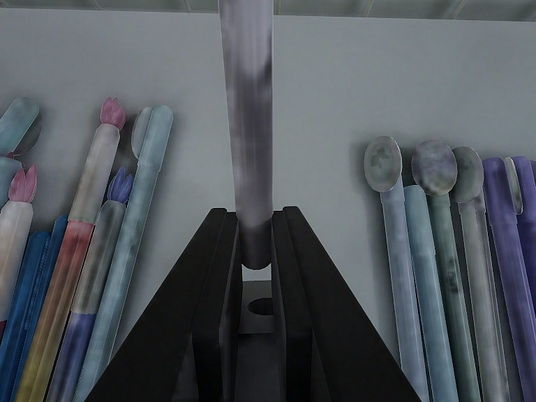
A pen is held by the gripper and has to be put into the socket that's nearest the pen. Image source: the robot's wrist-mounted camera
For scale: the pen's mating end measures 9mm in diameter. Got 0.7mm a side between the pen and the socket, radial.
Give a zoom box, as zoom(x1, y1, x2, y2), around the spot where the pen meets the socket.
zoom(160, 140, 370, 350)
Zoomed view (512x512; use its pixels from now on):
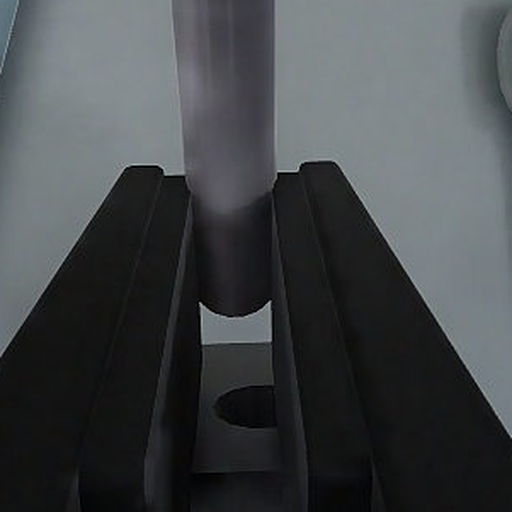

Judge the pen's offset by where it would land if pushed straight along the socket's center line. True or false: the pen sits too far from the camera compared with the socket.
True

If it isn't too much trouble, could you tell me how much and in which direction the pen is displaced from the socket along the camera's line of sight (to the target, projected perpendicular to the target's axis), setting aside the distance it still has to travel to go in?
4.7 mm away from the camera

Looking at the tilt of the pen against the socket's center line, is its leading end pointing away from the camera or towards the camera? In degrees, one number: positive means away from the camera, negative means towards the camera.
24.8

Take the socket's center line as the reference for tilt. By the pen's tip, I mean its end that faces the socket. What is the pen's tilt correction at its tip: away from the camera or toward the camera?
The tip needs 24.8° toward the camera.
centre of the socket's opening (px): (262,405)
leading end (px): (235,294)
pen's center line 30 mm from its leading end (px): (224,28)
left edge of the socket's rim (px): (212,406)
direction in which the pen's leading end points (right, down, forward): [0.01, 0.88, 0.48]
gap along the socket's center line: 10.3 mm
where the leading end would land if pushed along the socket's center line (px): (238,387)
